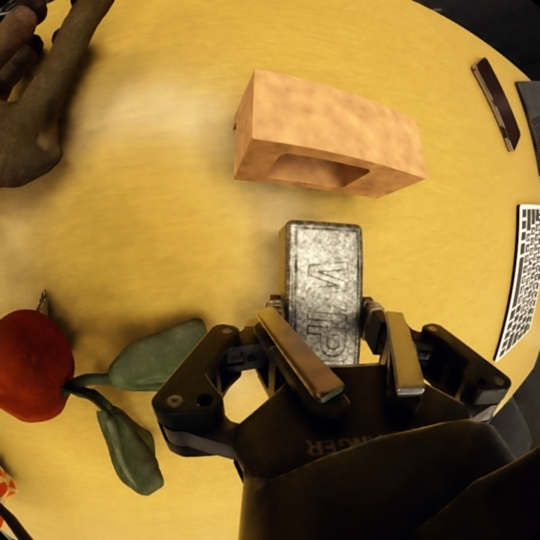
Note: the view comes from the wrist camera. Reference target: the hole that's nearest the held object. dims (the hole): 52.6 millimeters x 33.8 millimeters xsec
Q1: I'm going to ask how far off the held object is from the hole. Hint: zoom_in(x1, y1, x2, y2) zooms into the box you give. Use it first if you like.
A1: zoom_in(180, 110, 460, 390)
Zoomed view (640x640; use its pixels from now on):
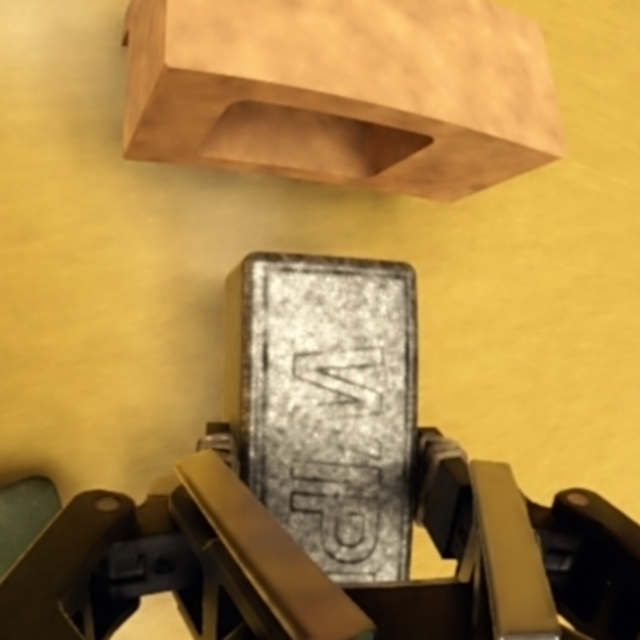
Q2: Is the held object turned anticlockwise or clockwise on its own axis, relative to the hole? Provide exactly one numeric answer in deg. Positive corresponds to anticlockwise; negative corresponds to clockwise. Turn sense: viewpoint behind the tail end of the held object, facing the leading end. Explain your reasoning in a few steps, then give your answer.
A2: Across its leading end, its midline runs from (236, 259) to (392, 269)
Matched to the hole, that would run from (239, 257) to (387, 271)
So it's rolled about 8° anticlockwise
So: 8
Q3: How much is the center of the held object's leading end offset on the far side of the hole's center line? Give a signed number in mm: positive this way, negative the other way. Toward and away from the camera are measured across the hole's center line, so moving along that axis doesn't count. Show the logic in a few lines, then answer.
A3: Leading end at (318, 264), hole at (313, 143)
Gap along the axis ≈ 23.5 mm
Pushed straight in, it lands at (315, 187)
Its miss has a component of 42.8 px further from the camera
Scale that way ≈ 1.31 px/mm
Offset = 42.8 / 1.31 = 32.7 mm
So: 32.7
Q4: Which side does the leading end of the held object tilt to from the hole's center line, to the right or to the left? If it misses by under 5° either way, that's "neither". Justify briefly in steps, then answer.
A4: Leading end at (318, 264)
50 mm back along its center line: (318, 439)
If it were straight, that would be at (319, 439)
The difference has a component of 1.9 px to the left
At about 3.52 px/mm, that's 1.9 / 3.52 = 0.5 mm
Its tail end leans asin(0.5 / 50) = 1° that way, so its leading end points to the right
So: neither
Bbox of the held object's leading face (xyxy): [226, 247, 415, 278]
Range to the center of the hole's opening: 14.7 cm
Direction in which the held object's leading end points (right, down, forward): [0.01, -1.00, 0.04]
